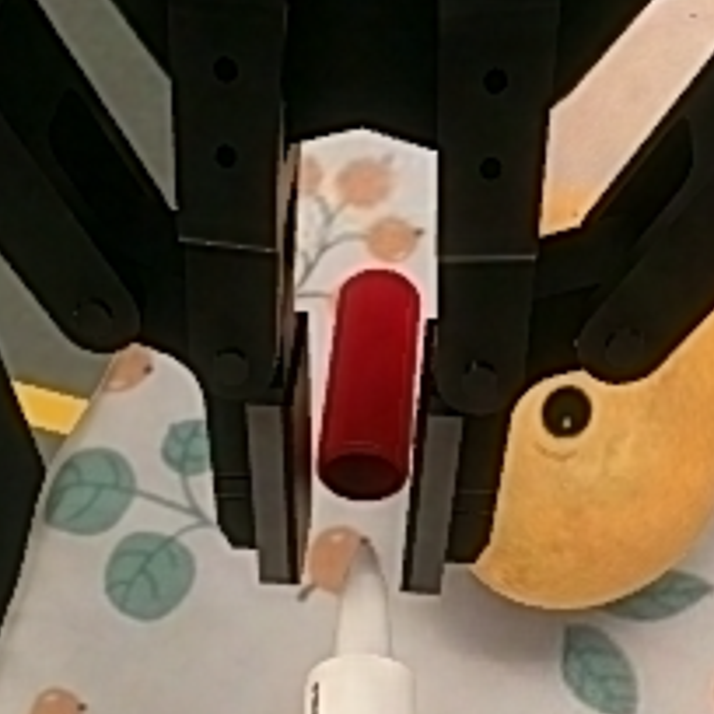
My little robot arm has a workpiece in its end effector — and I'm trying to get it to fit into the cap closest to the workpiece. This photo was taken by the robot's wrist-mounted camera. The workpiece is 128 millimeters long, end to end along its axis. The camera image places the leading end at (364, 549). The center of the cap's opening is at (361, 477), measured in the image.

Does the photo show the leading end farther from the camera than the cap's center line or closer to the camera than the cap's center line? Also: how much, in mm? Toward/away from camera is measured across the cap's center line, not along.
0.1 mm closer
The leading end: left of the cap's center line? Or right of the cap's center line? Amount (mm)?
1.7 mm right
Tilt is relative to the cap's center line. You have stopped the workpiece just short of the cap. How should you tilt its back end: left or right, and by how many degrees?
Left, 3°
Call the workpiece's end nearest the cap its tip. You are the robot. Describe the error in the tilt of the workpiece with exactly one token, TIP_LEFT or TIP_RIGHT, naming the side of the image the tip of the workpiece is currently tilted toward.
TIP_LEFT
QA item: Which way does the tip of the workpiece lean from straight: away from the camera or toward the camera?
The tip leans 5° away from the camera.
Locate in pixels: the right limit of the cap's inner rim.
(401, 481)
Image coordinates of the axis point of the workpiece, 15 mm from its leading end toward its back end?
(362, 624)
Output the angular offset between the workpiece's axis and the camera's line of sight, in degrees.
53
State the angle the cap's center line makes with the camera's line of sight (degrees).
56
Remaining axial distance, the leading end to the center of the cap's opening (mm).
13.9 mm
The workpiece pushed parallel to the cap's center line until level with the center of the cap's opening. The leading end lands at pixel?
(371, 478)
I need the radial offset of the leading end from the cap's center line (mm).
1.7
